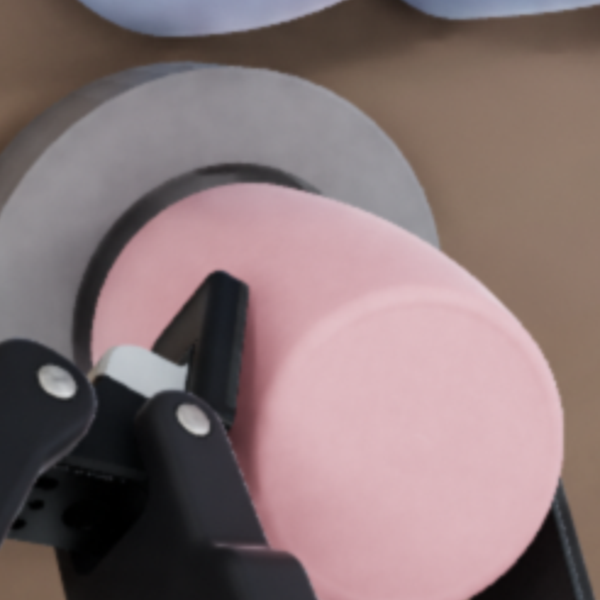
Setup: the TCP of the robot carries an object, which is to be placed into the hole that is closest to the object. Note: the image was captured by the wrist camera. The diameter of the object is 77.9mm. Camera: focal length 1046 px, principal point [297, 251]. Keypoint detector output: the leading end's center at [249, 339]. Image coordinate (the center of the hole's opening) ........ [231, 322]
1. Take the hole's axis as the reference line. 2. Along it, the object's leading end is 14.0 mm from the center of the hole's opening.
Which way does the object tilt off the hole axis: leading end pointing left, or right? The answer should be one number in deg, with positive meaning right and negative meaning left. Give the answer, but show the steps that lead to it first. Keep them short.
Leading end at [249, 339]
50 mm back along its center line: [309, 381]
If it were straight, that would be at [344, 404]
The difference has a component of 33.0 px left
At about 4.4 px/mm, that's 33.0 / 4.4 = 7.5 mm
Its rear end leans asin(7.5 / 50) = 9° that way, so its leading end points right
Final answer: 9
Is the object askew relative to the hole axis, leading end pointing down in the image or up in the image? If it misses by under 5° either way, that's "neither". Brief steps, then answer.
Leading end at [249, 339]
50 mm back along its center line: [309, 381]
If it were straight, that would be at [344, 404]
The difference has a component of 26.9 px up in the image
At about 4.62 px/mm, that's 26.9 / 4.62 = 5.8 mm
Its rear end leans asin(5.8 / 50) = 7° that way, so its leading end points down in the image
Final answer: down
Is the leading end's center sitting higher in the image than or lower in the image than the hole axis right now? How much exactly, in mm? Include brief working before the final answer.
Leading end at [249, 339], hole at [231, 322]
Gap along the axis ≈ 14.0 mm
Pushed straight in, it lands at [228, 325]
Its miss has a component of 2.1 px down in the image
Scale that way ≈ 3.69 px/mm
Offset = 2.1 / 3.69 = 0.6 mm
Final answer: 0.6 mm lower
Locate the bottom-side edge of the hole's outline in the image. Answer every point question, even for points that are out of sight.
[233, 472]
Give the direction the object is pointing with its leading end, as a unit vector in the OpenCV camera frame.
[-0.29, -0.09, 0.95]
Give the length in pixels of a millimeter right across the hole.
3.6
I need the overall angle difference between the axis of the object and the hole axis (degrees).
11
